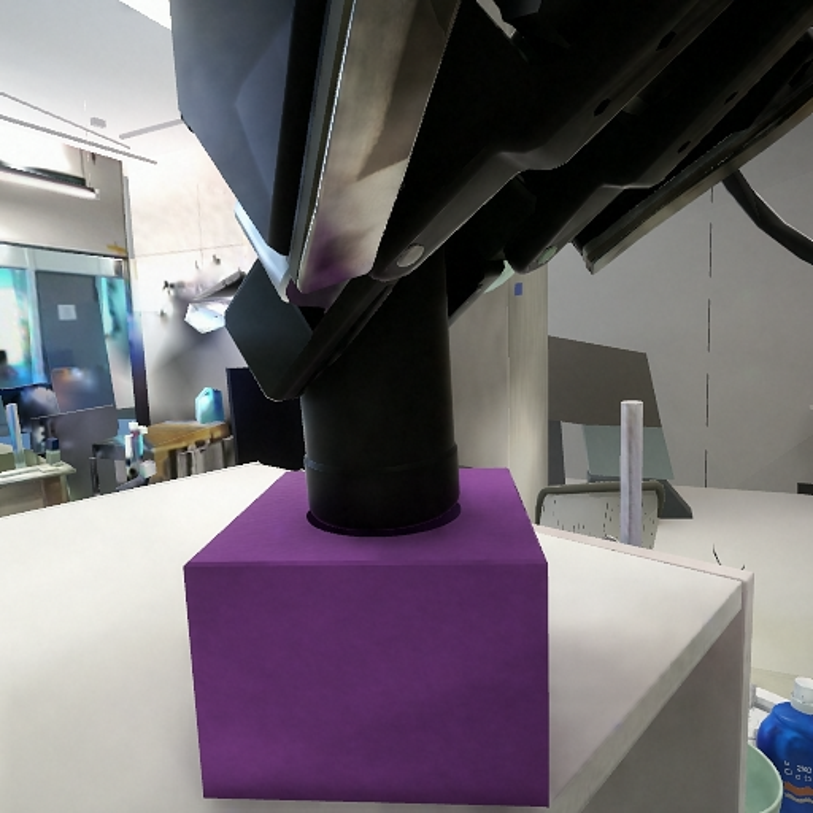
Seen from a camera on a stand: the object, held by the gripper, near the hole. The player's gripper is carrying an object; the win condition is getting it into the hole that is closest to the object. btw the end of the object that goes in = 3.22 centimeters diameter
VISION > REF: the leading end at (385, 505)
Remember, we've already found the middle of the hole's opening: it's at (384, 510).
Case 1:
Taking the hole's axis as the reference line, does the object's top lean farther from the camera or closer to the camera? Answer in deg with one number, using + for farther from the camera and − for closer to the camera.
-2.5

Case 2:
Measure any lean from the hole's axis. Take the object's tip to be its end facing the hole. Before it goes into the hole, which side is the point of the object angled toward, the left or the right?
It's angled toward the right.

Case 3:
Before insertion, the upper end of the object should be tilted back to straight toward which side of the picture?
Right

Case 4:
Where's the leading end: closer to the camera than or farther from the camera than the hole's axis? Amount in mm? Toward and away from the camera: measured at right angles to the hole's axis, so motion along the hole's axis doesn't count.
0 mm

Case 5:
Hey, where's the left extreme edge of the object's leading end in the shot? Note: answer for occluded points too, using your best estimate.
(310, 511)

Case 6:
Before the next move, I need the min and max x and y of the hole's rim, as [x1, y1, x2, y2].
[306, 488, 461, 537]

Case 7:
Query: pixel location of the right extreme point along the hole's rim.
(461, 506)

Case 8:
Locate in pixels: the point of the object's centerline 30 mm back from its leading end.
(374, 364)

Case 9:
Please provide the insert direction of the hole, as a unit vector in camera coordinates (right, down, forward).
[0.04, 0.99, 0.14]

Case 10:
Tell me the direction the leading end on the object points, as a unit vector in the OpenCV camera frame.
[0.07, 0.98, 0.18]

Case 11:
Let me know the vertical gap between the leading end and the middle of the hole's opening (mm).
1 mm

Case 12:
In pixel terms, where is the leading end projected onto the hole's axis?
(384, 505)

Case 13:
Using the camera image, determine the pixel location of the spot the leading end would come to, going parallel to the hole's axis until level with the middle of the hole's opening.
(385, 510)

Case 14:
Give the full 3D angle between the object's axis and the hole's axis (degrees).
3.2°
